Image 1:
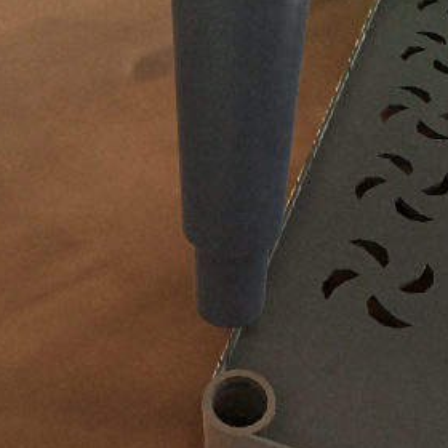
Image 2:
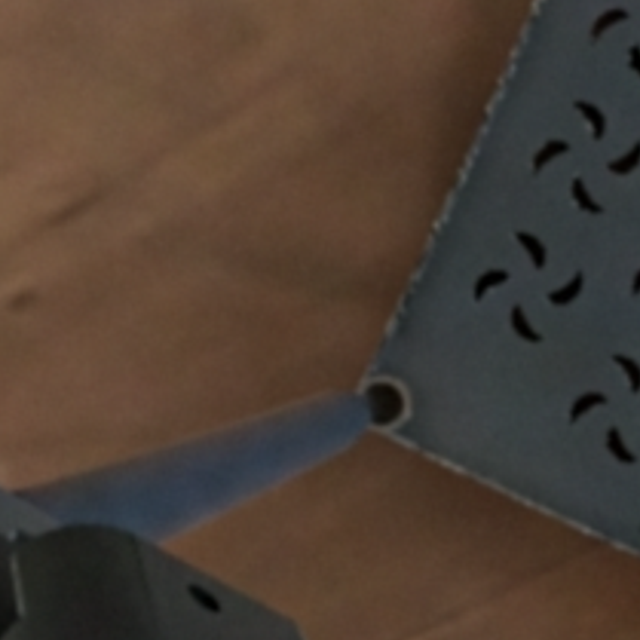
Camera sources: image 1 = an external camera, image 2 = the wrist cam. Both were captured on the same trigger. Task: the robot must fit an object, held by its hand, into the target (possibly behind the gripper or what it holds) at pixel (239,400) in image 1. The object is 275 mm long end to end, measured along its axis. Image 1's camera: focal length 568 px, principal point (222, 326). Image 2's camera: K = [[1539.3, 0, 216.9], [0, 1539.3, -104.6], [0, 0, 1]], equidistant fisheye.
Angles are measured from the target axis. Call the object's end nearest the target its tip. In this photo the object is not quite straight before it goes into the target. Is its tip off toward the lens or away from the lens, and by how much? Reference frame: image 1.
Toward the lens, 6°

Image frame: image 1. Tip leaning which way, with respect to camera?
Toward the camera.

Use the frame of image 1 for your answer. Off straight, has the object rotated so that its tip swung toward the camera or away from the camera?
Toward the camera

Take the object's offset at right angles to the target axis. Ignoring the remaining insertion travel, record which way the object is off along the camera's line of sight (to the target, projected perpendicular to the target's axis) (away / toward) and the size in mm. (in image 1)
Away, 3.1 mm

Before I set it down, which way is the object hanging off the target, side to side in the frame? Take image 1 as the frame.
Left
